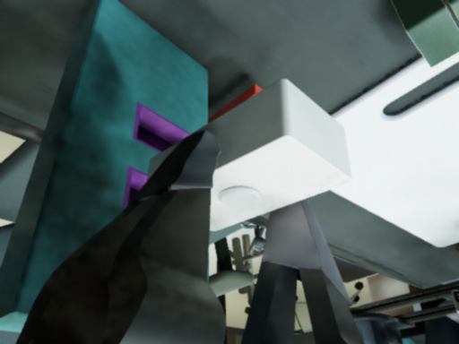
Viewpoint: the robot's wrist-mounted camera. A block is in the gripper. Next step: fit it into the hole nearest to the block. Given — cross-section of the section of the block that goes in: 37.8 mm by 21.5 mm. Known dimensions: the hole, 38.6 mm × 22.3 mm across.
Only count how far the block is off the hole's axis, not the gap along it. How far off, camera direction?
8 mm too close to the camera.

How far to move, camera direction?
8 mm away from the camera.

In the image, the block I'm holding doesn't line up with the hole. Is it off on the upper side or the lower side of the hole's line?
lower

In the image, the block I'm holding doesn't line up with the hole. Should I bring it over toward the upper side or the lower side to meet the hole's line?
upper

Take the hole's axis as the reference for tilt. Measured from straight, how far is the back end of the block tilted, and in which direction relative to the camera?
5°, toward the camera

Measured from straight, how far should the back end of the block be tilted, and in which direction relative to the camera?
5°, away from the camera

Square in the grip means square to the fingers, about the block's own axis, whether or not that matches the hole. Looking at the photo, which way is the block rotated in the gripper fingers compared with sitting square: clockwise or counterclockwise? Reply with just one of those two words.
counterclockwise

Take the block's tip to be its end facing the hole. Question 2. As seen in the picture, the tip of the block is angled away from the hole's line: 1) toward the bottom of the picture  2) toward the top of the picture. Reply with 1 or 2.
2

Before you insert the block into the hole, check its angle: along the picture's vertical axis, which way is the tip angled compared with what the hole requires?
Up
